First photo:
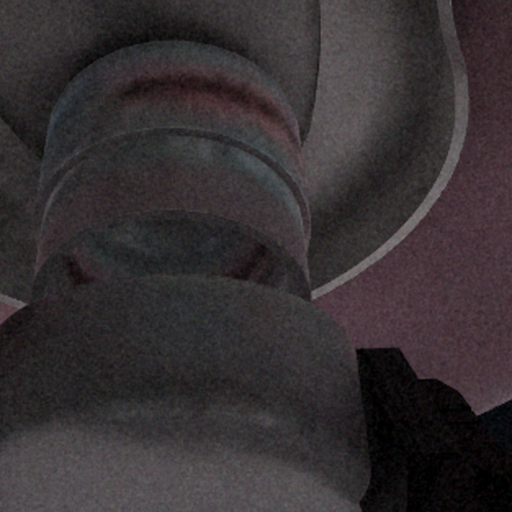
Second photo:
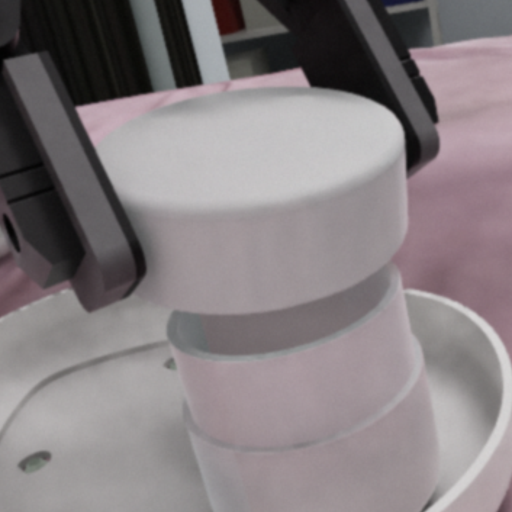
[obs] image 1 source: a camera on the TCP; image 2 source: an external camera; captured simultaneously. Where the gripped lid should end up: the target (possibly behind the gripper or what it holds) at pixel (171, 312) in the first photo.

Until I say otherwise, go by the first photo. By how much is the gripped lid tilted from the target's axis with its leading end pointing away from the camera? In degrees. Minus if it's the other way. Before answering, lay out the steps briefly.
If it were straight, the gripped lid would be seen about 53° from end-on
It's seen about 63° from end-on
Its tail end leans 63 - 53 = 10° away from the camera, so its leading end points toward the camera
Answer: -10
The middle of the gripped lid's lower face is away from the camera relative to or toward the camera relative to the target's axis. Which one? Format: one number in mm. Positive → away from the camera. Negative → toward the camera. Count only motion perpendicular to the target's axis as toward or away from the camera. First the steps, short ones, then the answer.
The first photo: leading end at [169, 370], target at [171, 312]
The second photo: leading end at [260, 228], target at [283, 295]
Let g be the gap along the axis, d the offset away from the first photo's camera, and s the offset to the right in the first photo
s ≈ -0.2 mm
In the first photo it looks 8.7 mm out along the axis: 0.76 g + 0.64 d = 8.7
In the second photo it looks 13.2 mm out along the axis: 0.91 g - 0.38 d + 0.18 s = 13.2
Solving: g = 13.5 mm, d = -2.5 mm
Answer: -2.5
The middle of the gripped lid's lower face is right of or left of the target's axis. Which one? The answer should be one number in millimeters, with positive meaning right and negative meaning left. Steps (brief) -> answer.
Leading end at [169, 370], target at [171, 312]
Gap along the axis ≈ 13.5 mm
Pushed straight on, it lands at [170, 302]
Its miss has a component of 1.0 px left
Scale that way ≈ 6.21 px/mm
Offset = 1.0 / 6.21 = 0.2 mm
Answer: -0.2
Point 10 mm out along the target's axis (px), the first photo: [170, 362]
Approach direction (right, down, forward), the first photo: [0.01, -0.68, 0.74]
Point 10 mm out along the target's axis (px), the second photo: [272, 247]
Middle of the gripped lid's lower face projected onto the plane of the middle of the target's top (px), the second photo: [276, 292]
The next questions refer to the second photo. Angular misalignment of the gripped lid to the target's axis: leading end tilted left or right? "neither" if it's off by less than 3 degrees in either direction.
Left
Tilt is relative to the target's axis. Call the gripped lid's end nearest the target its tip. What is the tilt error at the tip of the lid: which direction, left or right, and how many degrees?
Left, 5°
